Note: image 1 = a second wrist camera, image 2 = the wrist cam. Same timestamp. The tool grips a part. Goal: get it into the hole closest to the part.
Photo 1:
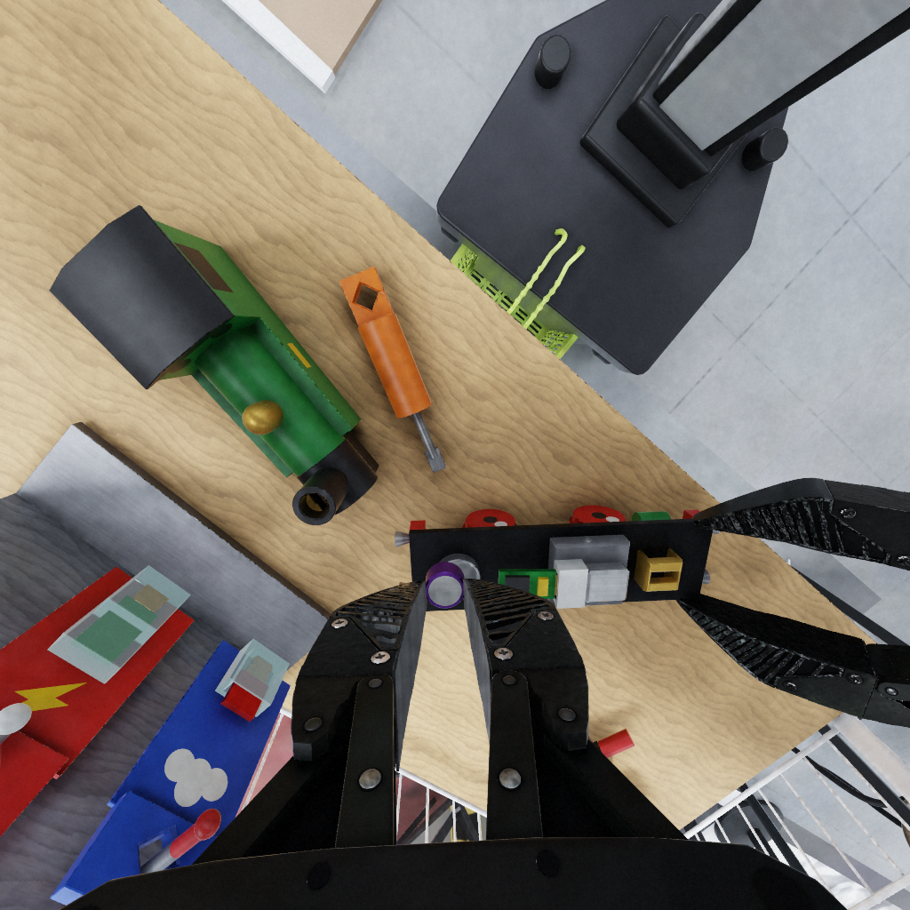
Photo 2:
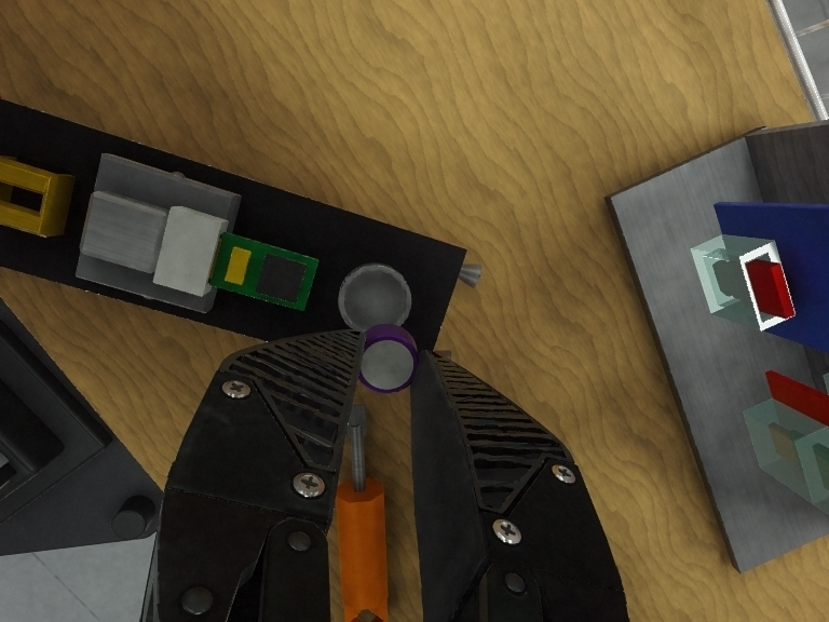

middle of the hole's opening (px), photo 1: (457, 579)
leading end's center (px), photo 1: (445, 578)
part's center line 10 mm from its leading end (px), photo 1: (445, 591)
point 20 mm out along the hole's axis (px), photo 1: (459, 605)
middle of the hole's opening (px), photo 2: (375, 301)
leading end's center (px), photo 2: (386, 352)
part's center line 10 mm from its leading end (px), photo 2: (387, 365)
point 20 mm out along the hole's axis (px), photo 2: (377, 315)
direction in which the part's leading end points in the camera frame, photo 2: [-0.08, -0.29, 0.95]
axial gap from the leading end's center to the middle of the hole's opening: 14.6 mm
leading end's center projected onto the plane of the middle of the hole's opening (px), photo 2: (383, 339)
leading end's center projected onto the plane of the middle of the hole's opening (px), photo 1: (444, 561)

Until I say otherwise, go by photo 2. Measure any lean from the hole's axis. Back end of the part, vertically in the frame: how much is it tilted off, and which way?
5°, down

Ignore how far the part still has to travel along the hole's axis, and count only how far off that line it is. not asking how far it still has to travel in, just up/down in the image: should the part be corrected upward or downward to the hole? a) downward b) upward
b

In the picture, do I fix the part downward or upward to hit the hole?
Fix it upward in the picture.

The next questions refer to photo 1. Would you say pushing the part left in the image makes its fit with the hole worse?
Yes

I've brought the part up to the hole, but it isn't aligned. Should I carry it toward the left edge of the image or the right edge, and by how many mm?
The right edge, 6.2 mm
